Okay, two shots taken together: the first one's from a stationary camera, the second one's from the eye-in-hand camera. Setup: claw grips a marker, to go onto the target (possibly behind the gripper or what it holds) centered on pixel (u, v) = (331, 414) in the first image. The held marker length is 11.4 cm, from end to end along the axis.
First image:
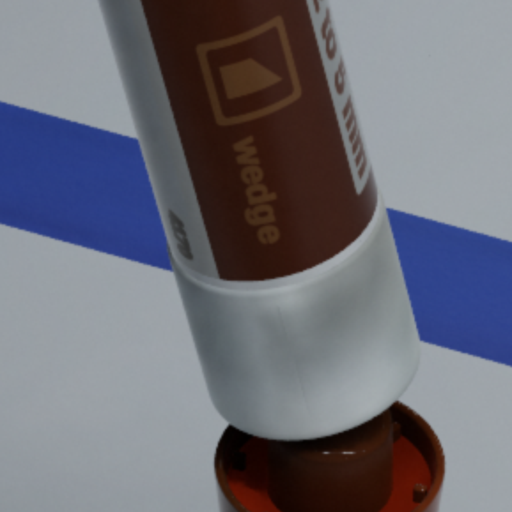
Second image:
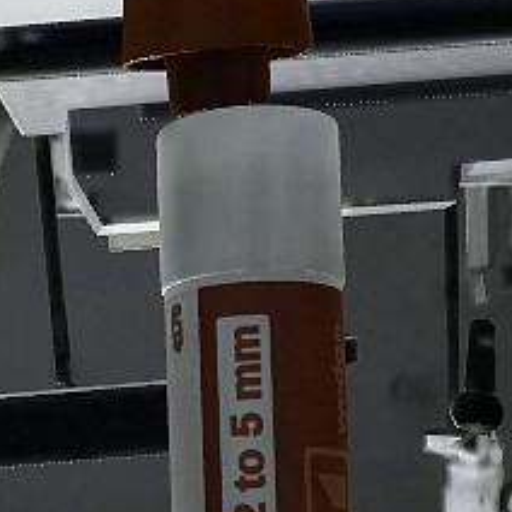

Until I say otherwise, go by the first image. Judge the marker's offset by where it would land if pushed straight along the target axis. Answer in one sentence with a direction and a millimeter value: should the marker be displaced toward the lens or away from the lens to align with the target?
It should be displaced 3 mm toward the lens.
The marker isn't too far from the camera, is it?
Yes, it is.
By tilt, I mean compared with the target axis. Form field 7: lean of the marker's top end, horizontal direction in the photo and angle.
Left, 12.7°
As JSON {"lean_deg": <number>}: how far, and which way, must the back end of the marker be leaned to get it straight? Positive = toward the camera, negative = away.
{"lean_deg": 2.8}
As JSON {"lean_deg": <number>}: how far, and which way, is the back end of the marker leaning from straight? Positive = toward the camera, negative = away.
{"lean_deg": -2.8}
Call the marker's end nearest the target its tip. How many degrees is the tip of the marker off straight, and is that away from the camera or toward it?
2.8°, toward the camera
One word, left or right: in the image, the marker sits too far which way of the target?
left
